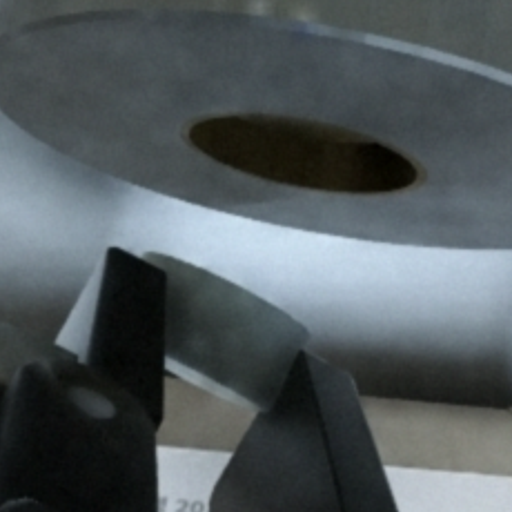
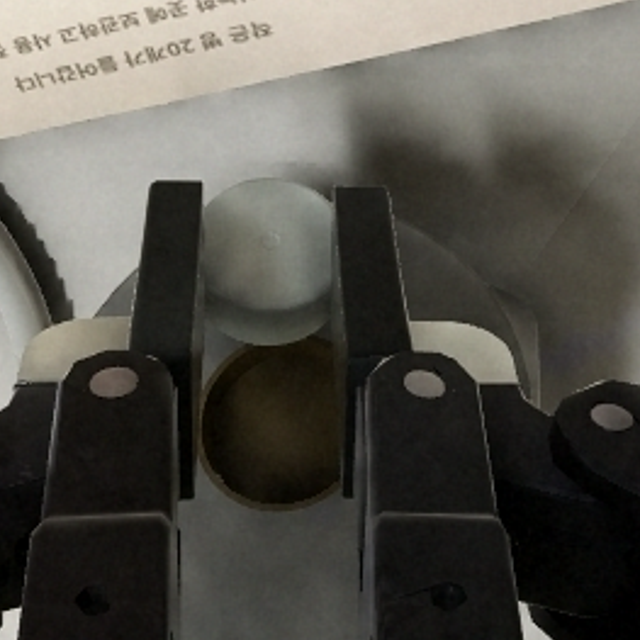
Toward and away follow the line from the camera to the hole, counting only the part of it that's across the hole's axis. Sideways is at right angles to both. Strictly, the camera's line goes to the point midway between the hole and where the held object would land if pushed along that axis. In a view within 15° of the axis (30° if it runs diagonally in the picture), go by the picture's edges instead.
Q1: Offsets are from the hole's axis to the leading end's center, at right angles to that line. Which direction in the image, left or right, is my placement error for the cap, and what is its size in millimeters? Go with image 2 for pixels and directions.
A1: Right, 8.6 mm
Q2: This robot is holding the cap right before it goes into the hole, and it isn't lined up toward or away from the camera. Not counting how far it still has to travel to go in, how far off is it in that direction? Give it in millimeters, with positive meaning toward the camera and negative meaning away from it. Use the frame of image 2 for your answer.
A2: -14.0 mm
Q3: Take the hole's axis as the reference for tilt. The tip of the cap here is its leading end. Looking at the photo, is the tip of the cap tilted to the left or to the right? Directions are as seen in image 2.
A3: To the left.
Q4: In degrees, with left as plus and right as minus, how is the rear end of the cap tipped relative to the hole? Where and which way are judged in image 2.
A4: -14°
